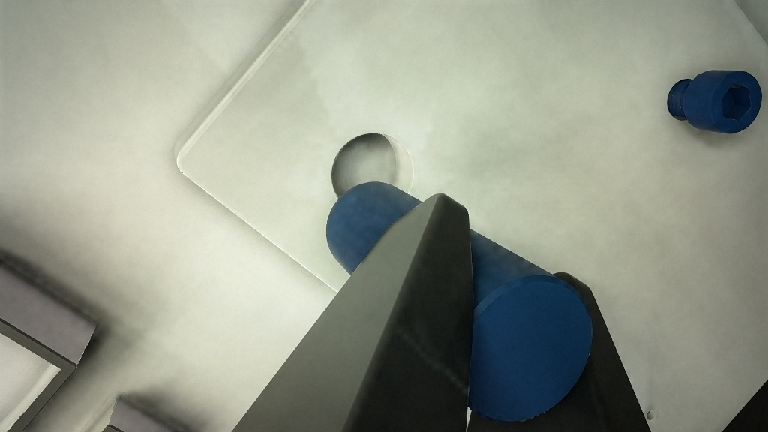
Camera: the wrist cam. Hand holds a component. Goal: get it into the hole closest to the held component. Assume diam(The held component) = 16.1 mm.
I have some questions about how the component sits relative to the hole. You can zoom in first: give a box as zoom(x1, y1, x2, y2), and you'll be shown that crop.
zoom(170, 0, 530, 360)
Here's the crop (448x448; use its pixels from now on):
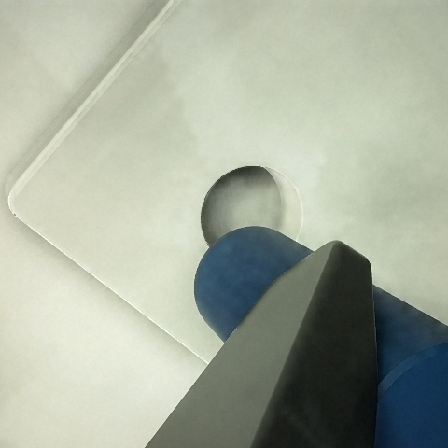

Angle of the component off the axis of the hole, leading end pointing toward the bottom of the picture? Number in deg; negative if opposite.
-1

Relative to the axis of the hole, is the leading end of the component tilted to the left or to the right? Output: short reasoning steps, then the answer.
Leading end at (249, 283)
30 mm back along its center line: (343, 357)
If it were straight, that would be at (314, 355)
The difference has a component of 30.1 px to the right
At about 9.39 px/mm, that's 30.1 / 9.39 = 3.2 mm
Its rear end leans asin(3.2 / 30) = 6° that way, so its leading end points to the left
Final answer: left

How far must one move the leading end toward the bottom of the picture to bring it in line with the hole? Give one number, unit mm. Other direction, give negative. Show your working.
Leading end at (249, 283), hole at (252, 217)
Gap along the axis ≈ 21.7 mm
Pushed straight in, it lands at (221, 250)
Its miss has a component of 31.3 px toward the bottom of the picture
Scale that way ≈ 6.03 px/mm
Offset = 31.3 / 6.03 = 5.2 mm
Final answer: -5.2
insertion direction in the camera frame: [-0.24, -0.23, 0.94]
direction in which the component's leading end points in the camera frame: [-0.34, -0.24, 0.91]
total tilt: 6°
